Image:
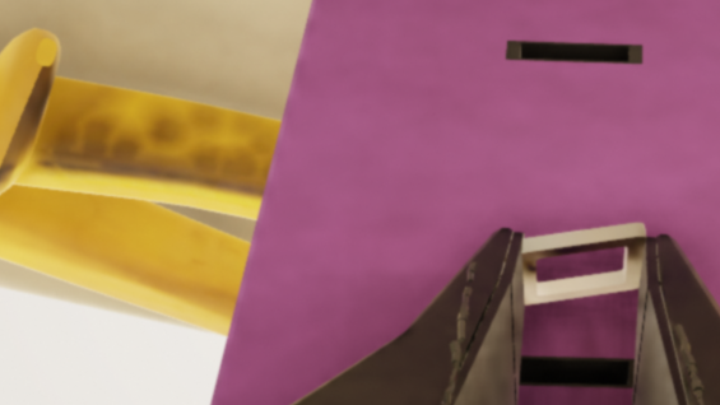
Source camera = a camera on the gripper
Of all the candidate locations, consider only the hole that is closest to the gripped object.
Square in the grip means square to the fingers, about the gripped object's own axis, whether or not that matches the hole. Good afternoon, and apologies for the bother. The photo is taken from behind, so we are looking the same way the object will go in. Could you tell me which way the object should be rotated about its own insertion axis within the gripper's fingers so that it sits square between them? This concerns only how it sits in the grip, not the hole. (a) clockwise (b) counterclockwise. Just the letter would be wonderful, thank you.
a
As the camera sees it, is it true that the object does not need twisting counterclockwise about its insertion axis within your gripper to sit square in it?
Yes
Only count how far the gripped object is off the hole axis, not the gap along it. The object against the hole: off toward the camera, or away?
away
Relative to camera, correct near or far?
Near
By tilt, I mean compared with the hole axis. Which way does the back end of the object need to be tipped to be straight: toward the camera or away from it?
The back end needs to be tipped away from the camera.
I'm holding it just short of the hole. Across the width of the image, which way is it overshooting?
To the right.
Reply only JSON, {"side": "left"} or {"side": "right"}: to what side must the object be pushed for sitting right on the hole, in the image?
{"side": "left"}
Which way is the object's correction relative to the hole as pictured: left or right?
Left
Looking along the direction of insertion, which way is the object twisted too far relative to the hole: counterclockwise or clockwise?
counterclockwise
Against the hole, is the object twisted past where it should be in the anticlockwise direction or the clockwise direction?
anticlockwise
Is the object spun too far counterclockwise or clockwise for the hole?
Counterclockwise
